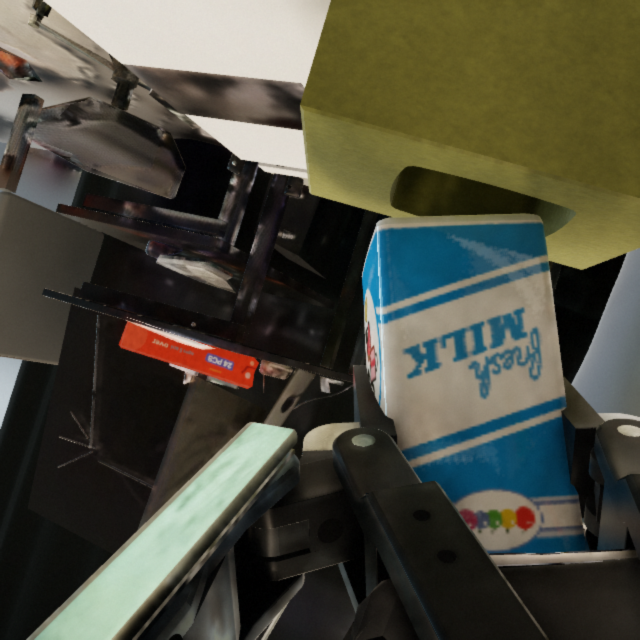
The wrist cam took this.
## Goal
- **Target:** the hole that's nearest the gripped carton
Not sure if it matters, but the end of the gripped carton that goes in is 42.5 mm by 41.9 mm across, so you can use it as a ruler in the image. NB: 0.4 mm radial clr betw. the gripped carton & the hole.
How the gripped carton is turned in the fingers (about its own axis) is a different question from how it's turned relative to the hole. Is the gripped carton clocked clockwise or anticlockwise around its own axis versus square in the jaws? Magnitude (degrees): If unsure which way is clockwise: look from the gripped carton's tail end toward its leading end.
clockwise, 2°
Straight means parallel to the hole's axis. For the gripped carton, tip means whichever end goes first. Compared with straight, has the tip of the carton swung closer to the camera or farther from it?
farther
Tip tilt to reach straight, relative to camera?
8° toward the camera.
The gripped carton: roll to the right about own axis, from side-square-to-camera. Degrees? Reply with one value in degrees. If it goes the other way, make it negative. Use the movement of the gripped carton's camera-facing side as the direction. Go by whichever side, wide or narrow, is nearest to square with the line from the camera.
13
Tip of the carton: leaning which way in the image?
Left
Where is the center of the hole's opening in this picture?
(473,209)
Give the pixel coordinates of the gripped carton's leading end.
(442,243)
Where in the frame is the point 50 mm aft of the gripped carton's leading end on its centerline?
(461,443)
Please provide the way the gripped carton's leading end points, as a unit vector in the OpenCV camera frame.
[-0.04, -0.97, 0.25]
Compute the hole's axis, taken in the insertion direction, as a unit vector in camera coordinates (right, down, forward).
[0.28, -0.96, 0.06]
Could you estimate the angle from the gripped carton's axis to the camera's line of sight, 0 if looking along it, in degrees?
70°
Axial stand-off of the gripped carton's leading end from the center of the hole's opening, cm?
1.04 cm
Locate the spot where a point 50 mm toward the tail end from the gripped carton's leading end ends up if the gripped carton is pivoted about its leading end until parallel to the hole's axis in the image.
(389,435)
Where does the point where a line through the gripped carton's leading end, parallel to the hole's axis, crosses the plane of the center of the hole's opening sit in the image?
(453,204)
